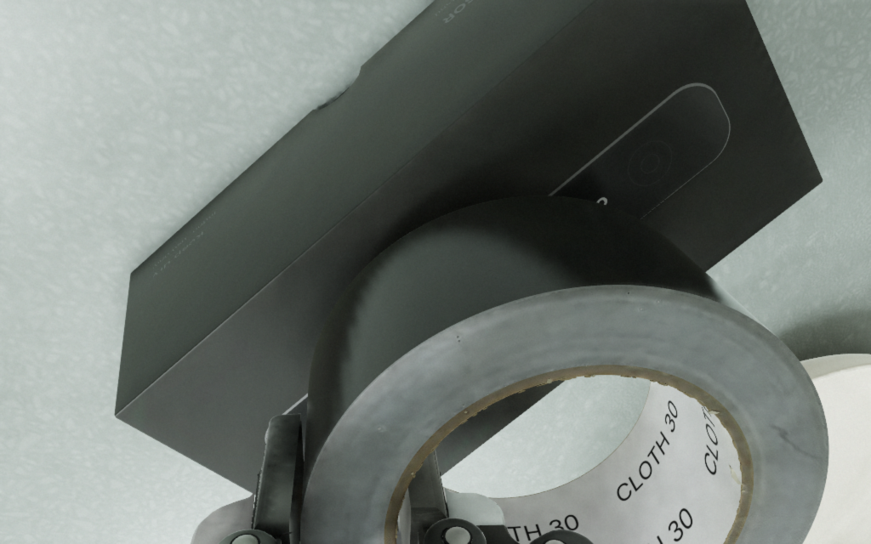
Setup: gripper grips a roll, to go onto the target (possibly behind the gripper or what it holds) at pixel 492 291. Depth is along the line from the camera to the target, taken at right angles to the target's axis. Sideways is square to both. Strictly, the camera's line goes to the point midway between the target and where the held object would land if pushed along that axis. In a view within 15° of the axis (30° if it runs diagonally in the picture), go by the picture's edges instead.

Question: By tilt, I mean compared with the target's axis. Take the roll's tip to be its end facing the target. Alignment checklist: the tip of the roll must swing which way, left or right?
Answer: left
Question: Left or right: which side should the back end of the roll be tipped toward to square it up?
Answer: Right
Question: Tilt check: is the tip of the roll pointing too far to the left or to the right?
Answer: right
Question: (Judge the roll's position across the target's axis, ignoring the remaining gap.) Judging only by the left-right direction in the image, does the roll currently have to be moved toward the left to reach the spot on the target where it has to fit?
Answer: No
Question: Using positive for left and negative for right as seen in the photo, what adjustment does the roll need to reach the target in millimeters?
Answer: -8.1 mm
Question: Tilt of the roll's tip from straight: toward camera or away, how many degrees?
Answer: Away, 10.3°
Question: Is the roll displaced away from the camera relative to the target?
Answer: Yes
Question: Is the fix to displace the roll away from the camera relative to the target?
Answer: No
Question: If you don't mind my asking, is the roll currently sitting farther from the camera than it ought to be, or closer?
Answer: farther
